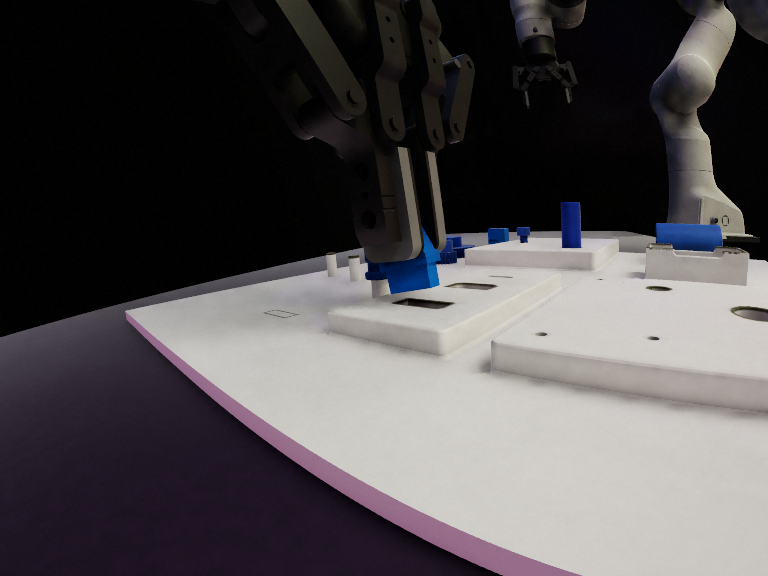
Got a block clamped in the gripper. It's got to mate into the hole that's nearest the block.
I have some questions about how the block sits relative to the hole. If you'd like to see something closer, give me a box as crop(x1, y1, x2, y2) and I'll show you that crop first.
crop(360, 210, 490, 340)
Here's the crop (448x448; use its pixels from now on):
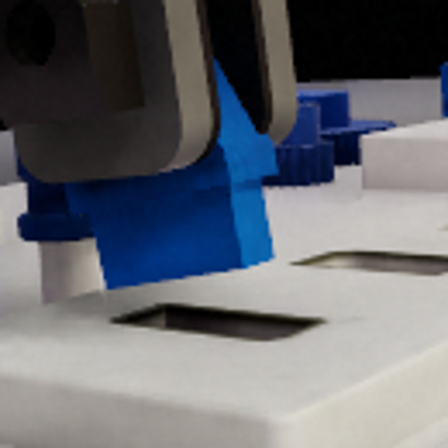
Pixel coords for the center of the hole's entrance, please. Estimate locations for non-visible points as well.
x=214, y=320
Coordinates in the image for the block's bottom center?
x=189, y=275
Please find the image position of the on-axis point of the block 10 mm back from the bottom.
x=170, y=182
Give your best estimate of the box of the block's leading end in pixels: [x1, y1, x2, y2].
[104, 259, 276, 290]
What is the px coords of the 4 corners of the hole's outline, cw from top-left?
x=115, y=320, x=164, y=305, x=317, y=320, x=272, y=338
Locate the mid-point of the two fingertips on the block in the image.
x=153, y=91
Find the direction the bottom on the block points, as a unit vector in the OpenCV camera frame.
[0.20, 0.98, 0.05]
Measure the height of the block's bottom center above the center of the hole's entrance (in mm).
4.8 mm
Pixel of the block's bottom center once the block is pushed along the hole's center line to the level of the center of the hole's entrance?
x=191, y=319
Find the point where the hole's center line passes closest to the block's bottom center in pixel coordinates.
x=212, y=276
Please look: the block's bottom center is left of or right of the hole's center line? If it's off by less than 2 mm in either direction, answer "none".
left
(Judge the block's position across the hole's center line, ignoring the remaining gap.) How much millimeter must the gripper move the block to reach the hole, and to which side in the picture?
2.4 mm to the right
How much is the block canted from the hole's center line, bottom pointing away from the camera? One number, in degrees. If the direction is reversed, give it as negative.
-6
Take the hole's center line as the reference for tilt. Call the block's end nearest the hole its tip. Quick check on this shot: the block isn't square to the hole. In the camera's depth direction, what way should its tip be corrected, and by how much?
Away from the camera, 6°
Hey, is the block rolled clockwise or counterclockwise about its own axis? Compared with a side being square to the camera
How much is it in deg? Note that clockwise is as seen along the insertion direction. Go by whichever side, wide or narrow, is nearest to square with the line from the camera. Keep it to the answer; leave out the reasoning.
clockwise, 33 degrees
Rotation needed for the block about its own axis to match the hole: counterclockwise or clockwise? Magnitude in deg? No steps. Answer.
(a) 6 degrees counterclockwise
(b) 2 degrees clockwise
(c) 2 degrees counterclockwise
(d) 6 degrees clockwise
d
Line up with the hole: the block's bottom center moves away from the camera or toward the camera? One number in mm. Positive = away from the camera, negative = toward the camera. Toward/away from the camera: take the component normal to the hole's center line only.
-1.3
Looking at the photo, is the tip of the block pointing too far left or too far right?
It's pointing too far right.
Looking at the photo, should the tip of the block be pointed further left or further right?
It should be pointed further left.
